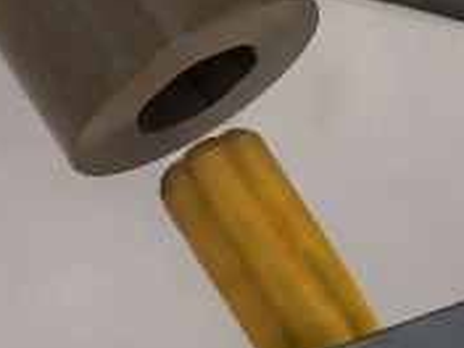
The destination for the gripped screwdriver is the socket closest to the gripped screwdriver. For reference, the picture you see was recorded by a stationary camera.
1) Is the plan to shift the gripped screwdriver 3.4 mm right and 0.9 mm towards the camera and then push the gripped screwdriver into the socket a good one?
Yes. It's already straight, so go ahead.
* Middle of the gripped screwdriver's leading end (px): (200, 153)
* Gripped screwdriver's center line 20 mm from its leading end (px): (302, 311)
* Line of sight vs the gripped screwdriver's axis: 73 degrees
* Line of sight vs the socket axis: 72 degrees
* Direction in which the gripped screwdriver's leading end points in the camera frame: [-0.53, -0.80, 0.29]
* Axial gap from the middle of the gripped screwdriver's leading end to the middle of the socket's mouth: 5.8 mm
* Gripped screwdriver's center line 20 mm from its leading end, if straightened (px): (304, 310)
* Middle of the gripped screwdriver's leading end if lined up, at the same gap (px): (226, 133)
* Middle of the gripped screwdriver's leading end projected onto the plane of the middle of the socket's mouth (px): (171, 109)
